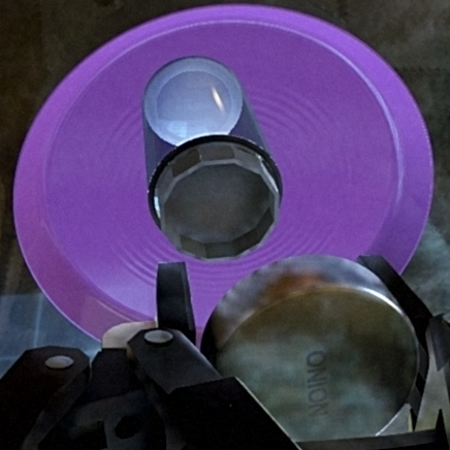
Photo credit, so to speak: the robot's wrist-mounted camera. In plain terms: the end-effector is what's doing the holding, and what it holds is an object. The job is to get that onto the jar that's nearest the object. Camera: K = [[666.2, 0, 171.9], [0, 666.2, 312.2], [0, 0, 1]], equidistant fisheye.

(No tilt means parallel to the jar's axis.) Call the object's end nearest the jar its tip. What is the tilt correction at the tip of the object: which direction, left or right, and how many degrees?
Right, 3°
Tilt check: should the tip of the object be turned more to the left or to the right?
right
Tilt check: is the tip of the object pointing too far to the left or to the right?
left
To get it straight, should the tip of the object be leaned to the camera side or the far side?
Lean it 10° to the camera side.
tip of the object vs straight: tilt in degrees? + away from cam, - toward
+10°
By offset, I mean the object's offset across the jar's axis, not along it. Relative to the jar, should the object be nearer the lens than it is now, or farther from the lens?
Farther
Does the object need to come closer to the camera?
No.
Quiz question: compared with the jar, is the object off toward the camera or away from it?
Toward it
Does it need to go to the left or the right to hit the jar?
left
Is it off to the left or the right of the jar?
right
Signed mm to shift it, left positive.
11 mm
